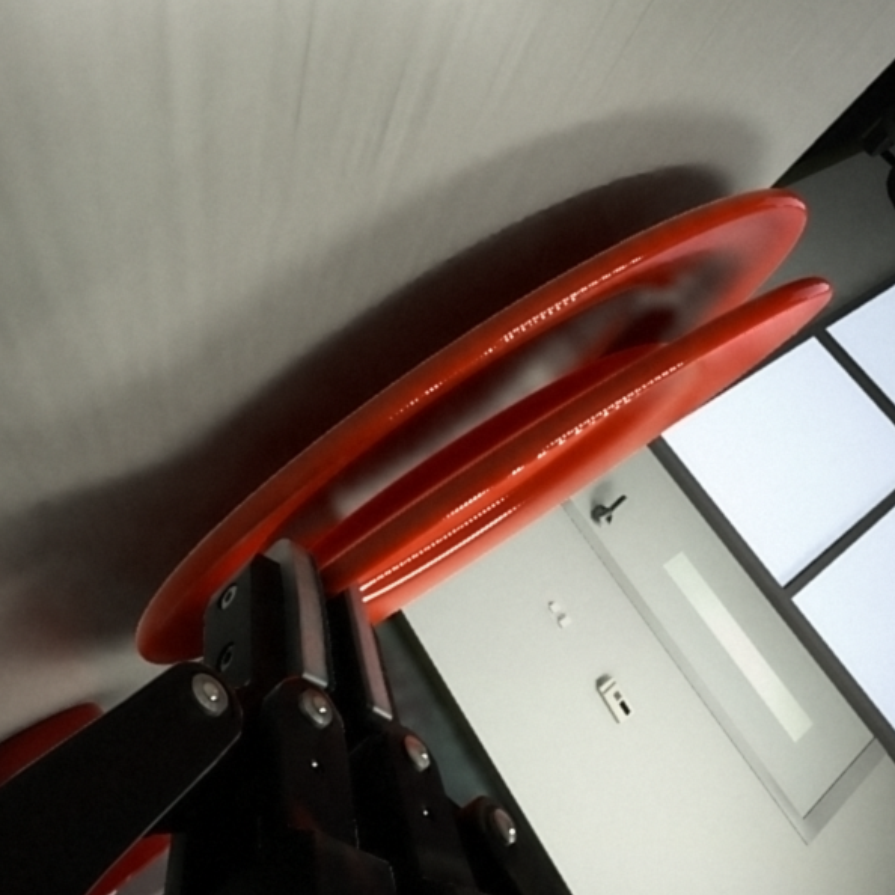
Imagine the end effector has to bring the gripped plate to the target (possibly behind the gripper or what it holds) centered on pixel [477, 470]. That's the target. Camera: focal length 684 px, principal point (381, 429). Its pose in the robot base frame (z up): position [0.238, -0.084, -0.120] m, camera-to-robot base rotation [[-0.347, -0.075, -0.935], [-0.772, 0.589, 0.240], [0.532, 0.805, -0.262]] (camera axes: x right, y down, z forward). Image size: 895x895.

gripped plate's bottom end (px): (458, 487)
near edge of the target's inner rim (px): (437, 392)
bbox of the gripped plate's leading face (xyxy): [257, 341, 654, 611]
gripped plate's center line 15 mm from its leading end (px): (481, 520)
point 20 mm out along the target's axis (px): (508, 515)
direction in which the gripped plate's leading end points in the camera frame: [-0.53, -0.81, 0.26]
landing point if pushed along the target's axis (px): (456, 484)
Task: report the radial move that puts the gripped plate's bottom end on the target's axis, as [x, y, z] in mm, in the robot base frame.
[-1.1, -9.4, 0.0]
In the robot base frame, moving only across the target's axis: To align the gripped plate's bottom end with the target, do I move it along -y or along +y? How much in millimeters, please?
-y, 9.4 mm
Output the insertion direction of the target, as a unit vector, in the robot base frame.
[0.00, 0.00, -1.00]
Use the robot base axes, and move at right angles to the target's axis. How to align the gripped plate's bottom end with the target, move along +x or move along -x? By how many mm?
Unclear from this view: probably between 4.0 mm -x and 7.0 mm +x. I'd look again from closer, or from another side.
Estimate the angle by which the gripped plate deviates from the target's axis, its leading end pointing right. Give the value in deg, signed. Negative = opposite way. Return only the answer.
0
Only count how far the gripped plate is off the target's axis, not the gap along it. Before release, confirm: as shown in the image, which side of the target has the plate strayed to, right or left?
Left
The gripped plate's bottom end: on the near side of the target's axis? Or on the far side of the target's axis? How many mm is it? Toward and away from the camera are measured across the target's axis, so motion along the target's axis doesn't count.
Can't tell exactly from this view: probably between 5.0 mm to the near side and 12.0 mm to the far side. A closer look or another angle would help.
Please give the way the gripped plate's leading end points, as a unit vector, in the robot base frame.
[0.00, 0.00, -1.00]
